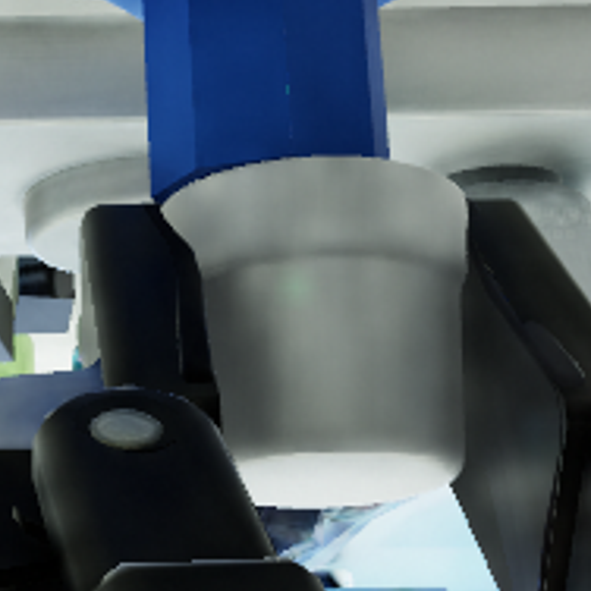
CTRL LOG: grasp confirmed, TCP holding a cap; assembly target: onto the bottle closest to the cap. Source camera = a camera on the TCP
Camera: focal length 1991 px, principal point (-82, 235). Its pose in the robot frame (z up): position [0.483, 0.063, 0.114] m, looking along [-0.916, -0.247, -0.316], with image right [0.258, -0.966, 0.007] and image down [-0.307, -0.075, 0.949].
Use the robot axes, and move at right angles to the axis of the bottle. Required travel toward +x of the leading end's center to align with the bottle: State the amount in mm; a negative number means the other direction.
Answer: -1.1
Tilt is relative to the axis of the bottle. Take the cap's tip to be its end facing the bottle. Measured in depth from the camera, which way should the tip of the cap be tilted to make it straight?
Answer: Toward the camera
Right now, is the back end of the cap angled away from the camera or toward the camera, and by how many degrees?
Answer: Toward the camera, 2 degrees
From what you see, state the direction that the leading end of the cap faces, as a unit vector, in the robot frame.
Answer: [-0.03, -0.02, -1.00]
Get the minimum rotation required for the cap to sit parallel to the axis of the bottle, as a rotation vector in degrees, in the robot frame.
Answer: [1, -1, 0]
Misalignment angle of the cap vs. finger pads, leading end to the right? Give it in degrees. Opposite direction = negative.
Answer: 1
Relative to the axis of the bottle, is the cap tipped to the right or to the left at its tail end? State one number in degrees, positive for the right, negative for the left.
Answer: 0
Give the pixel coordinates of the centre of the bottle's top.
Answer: (271, 198)
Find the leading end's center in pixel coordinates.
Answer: (308, 212)
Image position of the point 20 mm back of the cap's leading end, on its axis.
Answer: (324, 445)
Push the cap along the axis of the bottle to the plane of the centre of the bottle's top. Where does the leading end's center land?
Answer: (307, 196)
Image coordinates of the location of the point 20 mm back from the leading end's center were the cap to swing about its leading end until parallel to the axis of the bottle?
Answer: (325, 447)
